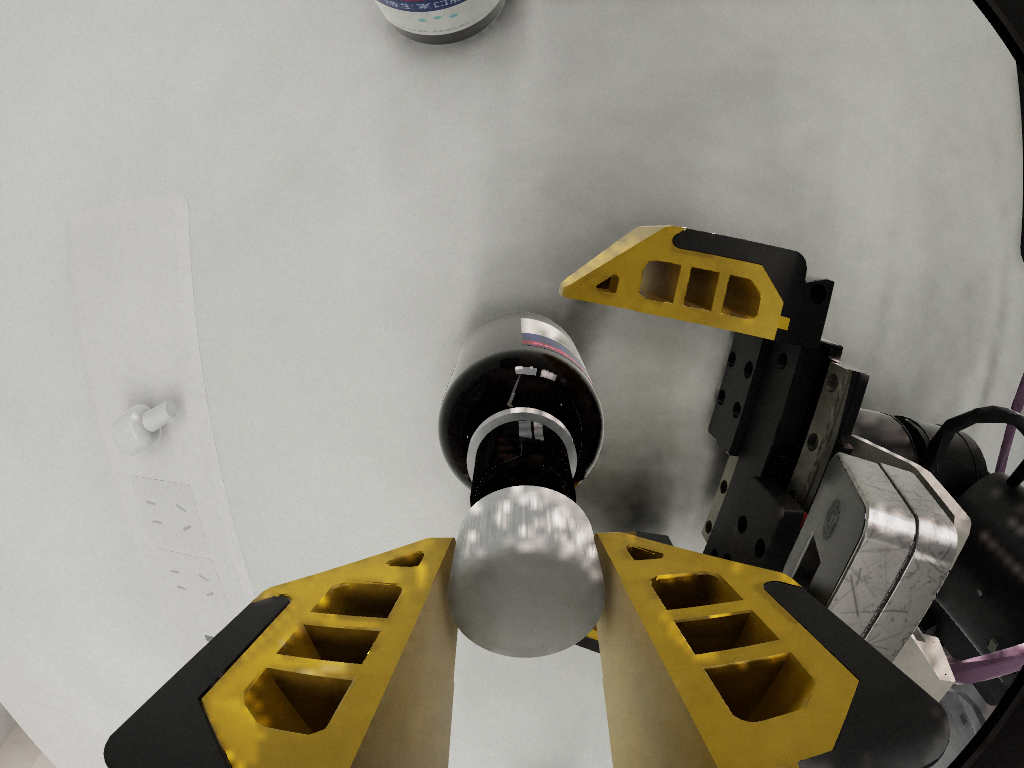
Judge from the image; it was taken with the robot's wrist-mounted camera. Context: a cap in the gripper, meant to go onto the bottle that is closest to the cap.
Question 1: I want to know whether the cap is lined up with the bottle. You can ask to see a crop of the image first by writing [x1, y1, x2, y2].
[330, 410, 610, 690]
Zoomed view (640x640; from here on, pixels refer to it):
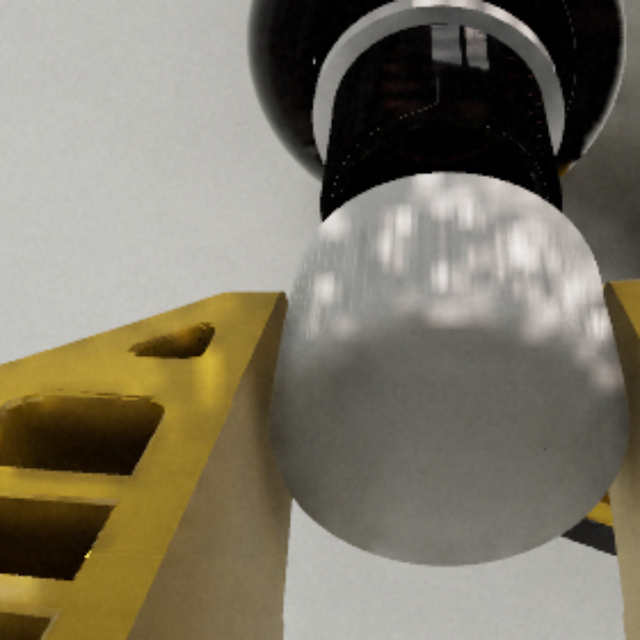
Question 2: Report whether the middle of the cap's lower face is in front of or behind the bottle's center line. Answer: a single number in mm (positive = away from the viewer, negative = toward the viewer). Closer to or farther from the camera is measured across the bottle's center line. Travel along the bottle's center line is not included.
2.8
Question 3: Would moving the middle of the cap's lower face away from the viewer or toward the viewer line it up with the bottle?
Toward
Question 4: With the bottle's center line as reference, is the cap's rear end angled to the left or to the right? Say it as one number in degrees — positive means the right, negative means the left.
0
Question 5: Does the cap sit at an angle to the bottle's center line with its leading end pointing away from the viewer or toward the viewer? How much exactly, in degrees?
3 degrees away
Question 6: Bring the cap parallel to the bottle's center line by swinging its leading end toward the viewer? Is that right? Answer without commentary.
Yes
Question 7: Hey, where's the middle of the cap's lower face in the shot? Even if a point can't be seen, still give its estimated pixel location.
(446, 308)
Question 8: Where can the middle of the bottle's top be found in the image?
(441, 209)
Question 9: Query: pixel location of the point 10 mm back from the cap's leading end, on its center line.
(447, 376)
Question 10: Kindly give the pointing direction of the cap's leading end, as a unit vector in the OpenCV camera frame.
[0.01, -0.27, 0.96]
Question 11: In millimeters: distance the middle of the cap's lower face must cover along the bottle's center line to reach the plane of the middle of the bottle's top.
12.1 mm
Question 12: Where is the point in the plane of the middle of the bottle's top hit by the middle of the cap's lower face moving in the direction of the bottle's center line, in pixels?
(443, 233)
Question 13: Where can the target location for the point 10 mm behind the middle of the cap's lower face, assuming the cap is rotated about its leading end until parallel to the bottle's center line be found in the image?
(448, 381)
